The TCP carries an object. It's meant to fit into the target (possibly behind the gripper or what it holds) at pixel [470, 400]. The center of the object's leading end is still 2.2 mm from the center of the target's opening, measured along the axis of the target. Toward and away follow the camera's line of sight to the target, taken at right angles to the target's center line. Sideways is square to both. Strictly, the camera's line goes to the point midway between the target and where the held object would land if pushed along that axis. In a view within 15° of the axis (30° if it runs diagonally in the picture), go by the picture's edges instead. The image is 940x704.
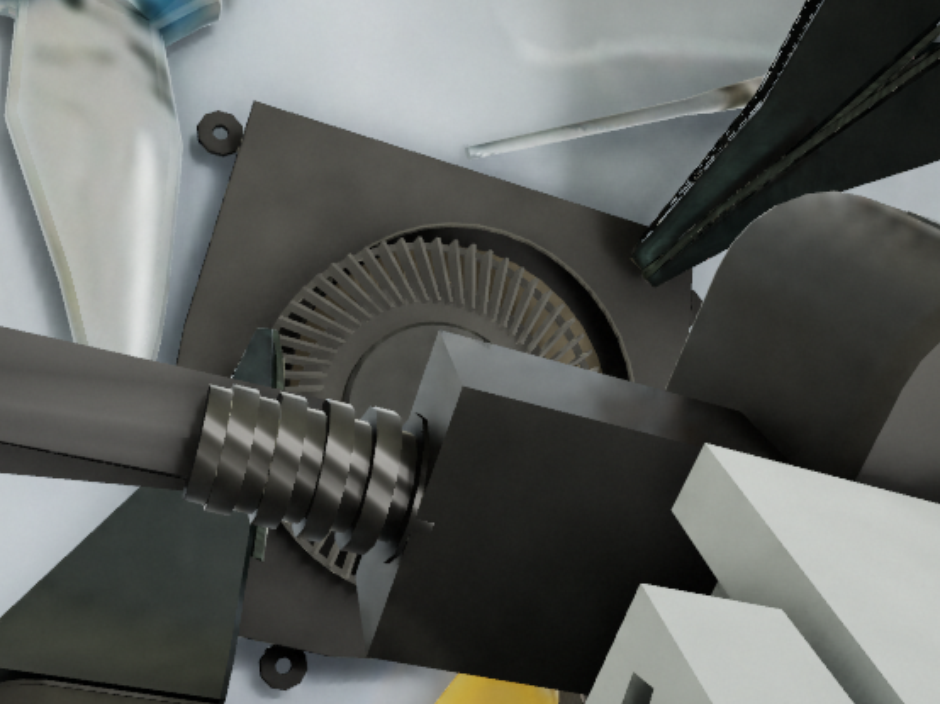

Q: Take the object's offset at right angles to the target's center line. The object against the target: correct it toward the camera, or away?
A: away

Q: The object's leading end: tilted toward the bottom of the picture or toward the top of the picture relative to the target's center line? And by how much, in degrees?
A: 2 degrees up

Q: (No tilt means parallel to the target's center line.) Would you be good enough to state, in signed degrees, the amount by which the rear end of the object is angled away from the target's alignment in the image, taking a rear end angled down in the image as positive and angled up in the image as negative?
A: +2°
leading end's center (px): [431, 419]
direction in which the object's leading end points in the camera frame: [-0.31, 0.09, 0.95]
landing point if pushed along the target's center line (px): [427, 421]
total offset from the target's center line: 8.4 mm
